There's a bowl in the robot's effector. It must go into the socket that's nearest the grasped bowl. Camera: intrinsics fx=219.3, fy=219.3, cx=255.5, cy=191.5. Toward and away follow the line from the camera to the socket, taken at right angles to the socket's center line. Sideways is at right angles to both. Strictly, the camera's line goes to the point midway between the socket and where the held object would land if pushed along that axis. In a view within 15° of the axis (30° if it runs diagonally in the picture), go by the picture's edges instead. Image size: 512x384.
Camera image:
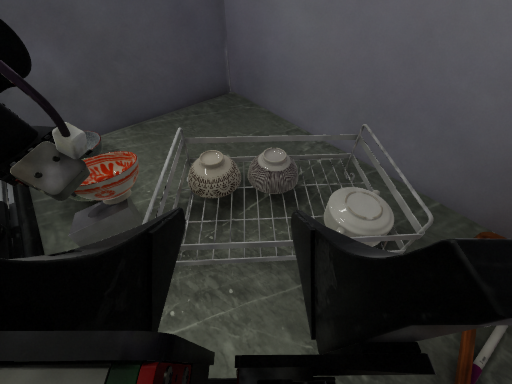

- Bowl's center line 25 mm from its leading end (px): (111, 185)
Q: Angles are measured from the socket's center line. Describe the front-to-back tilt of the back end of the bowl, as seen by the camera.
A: Leaning toward the camera
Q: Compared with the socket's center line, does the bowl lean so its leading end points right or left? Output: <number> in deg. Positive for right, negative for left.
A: -4
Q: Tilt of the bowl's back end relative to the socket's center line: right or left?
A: Right
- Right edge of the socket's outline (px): (119, 199)
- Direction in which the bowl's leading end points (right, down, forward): [0.08, 0.80, 0.59]
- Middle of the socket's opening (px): (104, 207)
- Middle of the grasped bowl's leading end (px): (117, 196)
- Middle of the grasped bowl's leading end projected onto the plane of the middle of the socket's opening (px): (119, 199)
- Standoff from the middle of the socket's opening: 6.8 mm
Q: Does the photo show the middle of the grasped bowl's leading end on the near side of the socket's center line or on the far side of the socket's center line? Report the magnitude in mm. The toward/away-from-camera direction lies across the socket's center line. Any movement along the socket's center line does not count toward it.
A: Hard to tell from this view: somewhere between 9.0 mm to the near side and 13.0 mm to the far side. A closer look or another angle would help.
